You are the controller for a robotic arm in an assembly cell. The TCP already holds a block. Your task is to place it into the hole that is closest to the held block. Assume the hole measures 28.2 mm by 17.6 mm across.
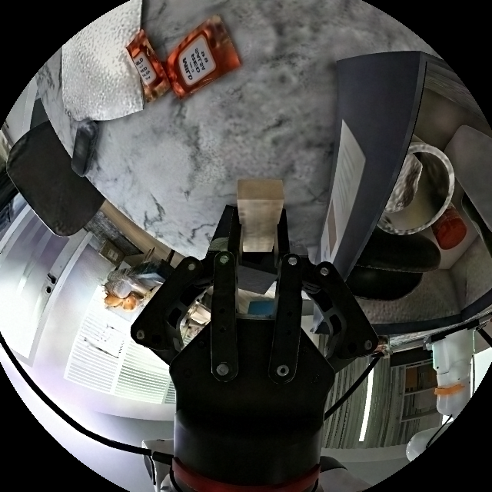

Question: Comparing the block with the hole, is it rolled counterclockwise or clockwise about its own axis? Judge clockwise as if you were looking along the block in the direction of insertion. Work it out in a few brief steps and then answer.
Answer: Across its leading end, its midline runs from [243, 244] to [271, 244]
Matched to the hole, that would run from [243, 241] to [271, 247]
So it's rolled about 11° counterclockwise
Answer: Counterclockwise

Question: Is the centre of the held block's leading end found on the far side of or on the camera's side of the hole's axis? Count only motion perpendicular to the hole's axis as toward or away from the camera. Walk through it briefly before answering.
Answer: Leading end at [257, 244], hole at [251, 255]
Gap along the axis ≈ 27.7 mm
Pushed straight in, it lands at [251, 260]
Its miss has a component of 5.0 px towards the camera
Scale that way ≈ 0.81 px/mm
Offset = 5.0 / 0.81 = 6.2 mm
Answer: Camera's side

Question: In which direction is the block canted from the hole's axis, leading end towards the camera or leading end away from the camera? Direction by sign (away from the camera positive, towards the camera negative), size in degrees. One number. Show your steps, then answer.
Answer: Leading end at [257, 244]
50 mm back along its center line: [259, 213]
If it were straight, that would be at [273, 203]
The difference has a component of 12.7 px towards the camera
At about 0.95 px/mm, that's 12.7 / 0.95 = 13.4 mm
Its rear end leans asin(13.4 / 50) = 16° that way, so its leading end points away from the camera
Answer: 16

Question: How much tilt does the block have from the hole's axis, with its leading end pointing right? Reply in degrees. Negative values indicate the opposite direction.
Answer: 7

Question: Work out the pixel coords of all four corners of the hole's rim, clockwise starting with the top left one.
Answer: [240, 244], [265, 251], [263, 265], [236, 258]

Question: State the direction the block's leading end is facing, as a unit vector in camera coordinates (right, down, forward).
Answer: [0.03, 0.39, 0.92]

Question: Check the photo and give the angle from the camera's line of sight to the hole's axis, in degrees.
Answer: 35°
